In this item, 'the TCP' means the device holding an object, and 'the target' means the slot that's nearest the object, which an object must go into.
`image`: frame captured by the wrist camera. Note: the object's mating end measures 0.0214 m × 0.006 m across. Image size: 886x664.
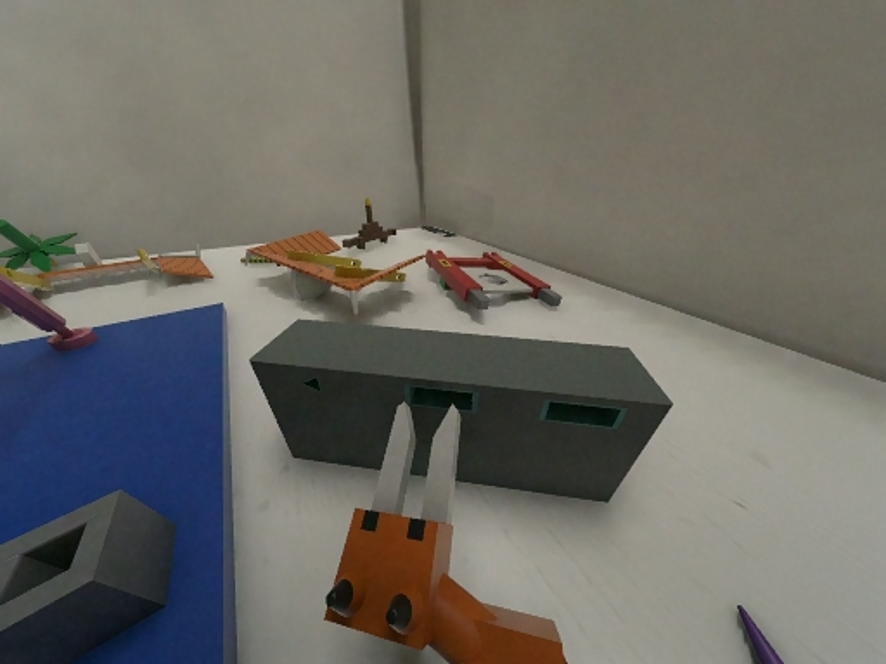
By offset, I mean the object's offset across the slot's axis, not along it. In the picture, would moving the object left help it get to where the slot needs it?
No
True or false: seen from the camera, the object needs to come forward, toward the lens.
False
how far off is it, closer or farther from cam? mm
closer, 7.6 mm
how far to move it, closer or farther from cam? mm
farther, 7.6 mm
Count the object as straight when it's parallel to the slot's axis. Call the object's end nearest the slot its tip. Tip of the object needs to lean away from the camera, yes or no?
Yes
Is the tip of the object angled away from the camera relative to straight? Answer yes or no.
no
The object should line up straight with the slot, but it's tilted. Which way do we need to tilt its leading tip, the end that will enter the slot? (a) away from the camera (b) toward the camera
a
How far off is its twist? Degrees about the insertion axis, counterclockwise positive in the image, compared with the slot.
+11
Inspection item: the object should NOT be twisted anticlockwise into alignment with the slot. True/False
True
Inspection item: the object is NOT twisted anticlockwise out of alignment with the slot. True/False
False
